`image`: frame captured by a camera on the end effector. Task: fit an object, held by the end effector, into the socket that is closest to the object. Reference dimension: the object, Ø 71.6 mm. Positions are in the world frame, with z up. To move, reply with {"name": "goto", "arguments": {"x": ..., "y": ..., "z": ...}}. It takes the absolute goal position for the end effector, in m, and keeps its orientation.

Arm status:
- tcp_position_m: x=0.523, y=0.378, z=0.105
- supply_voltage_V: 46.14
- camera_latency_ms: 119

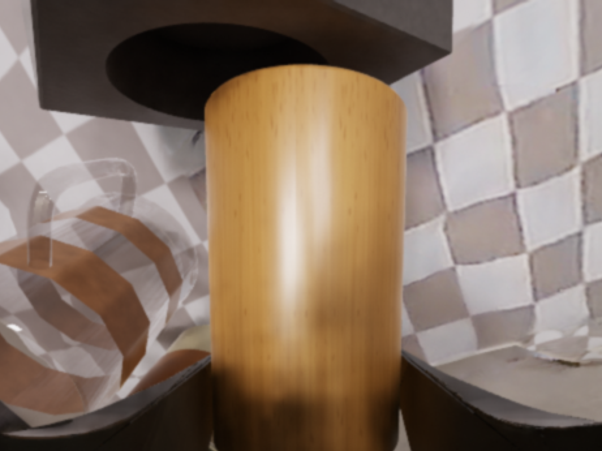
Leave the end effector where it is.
{"name": "goto", "arguments": {"x": 0.523, "y": 0.378, "z": 0.105}}
